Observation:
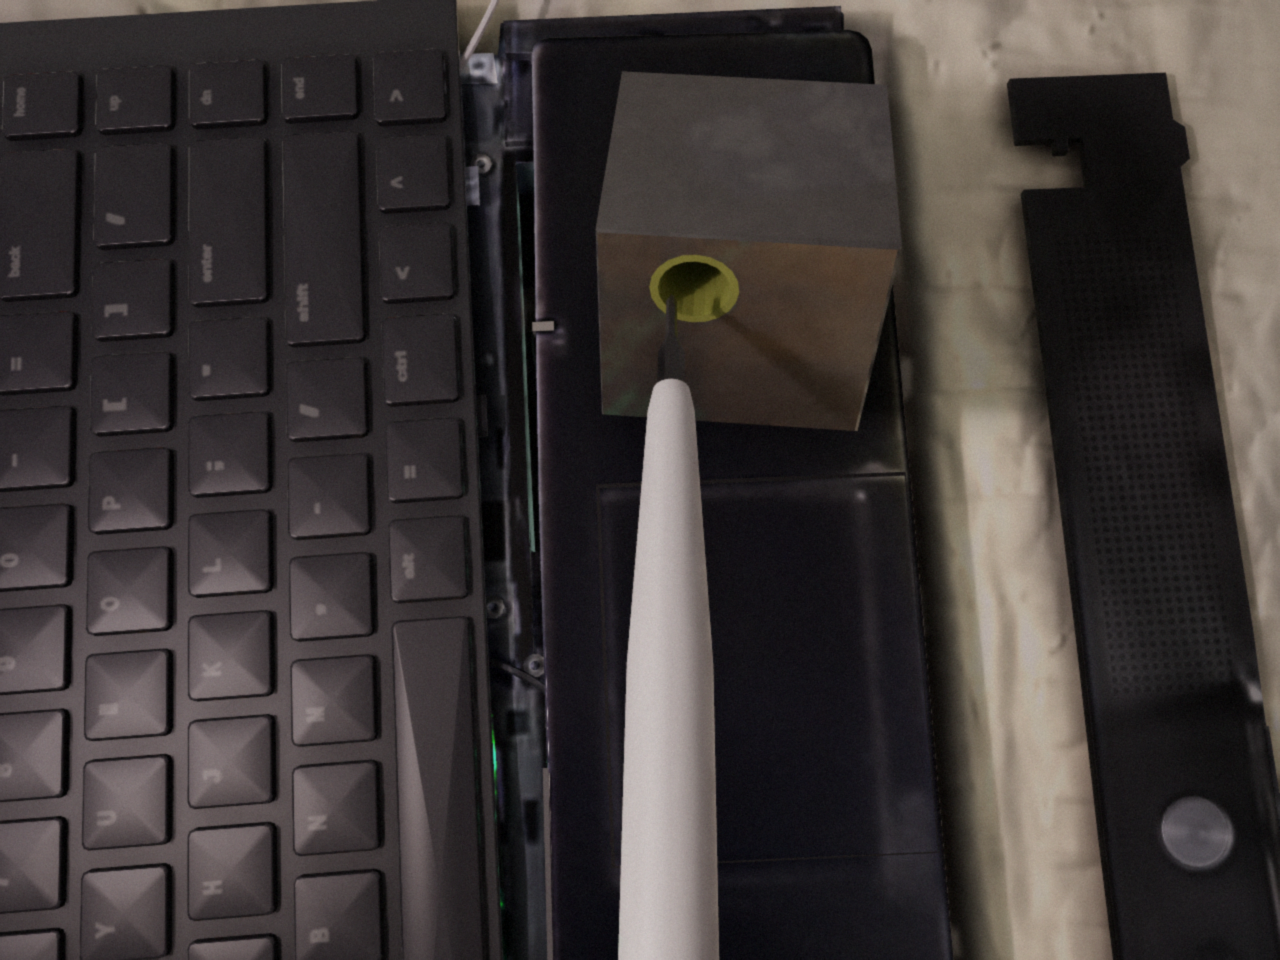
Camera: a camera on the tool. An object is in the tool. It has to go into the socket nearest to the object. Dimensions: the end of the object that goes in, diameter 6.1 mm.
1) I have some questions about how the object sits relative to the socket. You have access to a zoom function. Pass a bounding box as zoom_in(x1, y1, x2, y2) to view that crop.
zoom_in(510, 220, 800, 510)
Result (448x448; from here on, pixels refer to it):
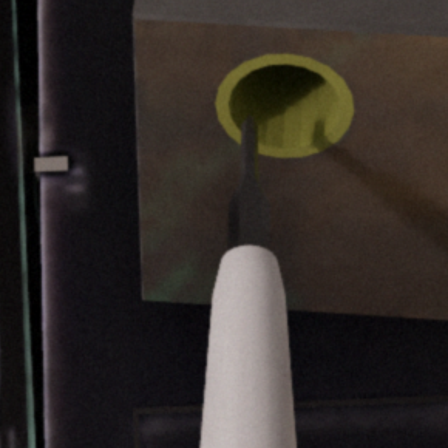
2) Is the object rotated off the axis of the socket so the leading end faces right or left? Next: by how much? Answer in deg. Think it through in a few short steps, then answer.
Leading end at [249, 113]
30 mm back along its center line: [248, 356]
If it were straight, that would be at [227, 346]
The difference has a component of 22.1 px right
At about 11.34 px/mm, that's 22.1 / 11.34 = 1.9 mm
Its back end leans asin(1.9 / 30) = 4° that way, so its leading end points left
=> left, 4 deg
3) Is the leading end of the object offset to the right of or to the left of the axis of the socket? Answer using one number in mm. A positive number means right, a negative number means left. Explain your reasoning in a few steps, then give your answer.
Leading end at [249, 113], socket at [284, 107]
Gap along the axis ≈ 2.8 mm
Pushed straight in, it lands at [251, 94]
Its miss has a component of 33.8 px left
Scale that way ≈ 10.01 px/mm
Offset = 33.8 / 10.01 = 3.4 mm
=> -3.4
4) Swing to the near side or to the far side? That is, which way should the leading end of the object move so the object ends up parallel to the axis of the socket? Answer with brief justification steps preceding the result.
Leading end at [249, 113]
30 mm back along its center line: [248, 356]
If it were straight, that would be at [227, 346]
The difference has a component of 9.8 px to the far side
At about 7.26 px/mm, that's 9.8 / 7.26 = 1.3 mm
Its back end leans asin(1.3 / 30) = 2° that way, so its leading end points to the near side
=> far side
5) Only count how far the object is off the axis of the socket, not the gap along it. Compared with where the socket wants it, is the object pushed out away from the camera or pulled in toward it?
Pulled in
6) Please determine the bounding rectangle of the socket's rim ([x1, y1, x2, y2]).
[228, 64, 340, 148]
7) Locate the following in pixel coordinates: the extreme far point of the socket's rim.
[280, 148]
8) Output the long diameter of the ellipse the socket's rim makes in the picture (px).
113 px
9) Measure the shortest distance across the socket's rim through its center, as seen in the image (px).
84 px
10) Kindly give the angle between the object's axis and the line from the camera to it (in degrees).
45 deg
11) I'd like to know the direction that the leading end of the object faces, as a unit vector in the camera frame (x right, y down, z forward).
[0.02, -0.81, 0.58]
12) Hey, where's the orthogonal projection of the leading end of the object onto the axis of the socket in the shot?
[282, 126]
